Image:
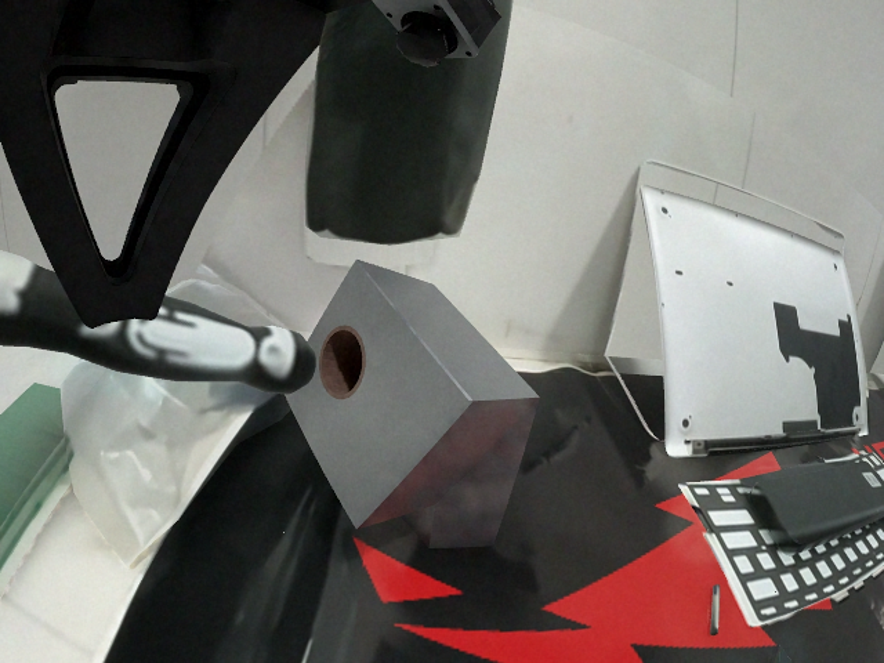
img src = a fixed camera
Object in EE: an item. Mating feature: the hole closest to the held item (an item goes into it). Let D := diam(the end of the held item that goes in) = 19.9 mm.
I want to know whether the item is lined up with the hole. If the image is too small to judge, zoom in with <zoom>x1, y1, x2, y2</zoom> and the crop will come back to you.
<zoom>0, 180, 420, 600</zoom>
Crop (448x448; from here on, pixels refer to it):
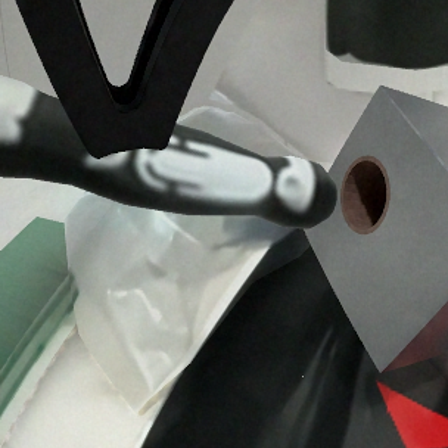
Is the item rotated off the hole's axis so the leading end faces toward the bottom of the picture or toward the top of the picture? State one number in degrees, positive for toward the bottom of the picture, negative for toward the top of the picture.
5
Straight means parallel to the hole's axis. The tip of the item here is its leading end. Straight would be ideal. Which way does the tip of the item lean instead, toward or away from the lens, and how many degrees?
Away from the lens, 3°
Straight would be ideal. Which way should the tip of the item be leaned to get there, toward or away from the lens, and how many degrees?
Toward the lens, 3°
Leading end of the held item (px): [322, 198]
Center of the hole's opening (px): [363, 194]
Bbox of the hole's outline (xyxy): [343, 160, 386, 229]
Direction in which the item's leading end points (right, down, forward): [0.55, 0.20, 0.81]
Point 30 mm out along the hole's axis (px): [281, 187]
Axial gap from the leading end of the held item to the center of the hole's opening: 15.1 mm
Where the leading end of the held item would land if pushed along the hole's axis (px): [361, 201]
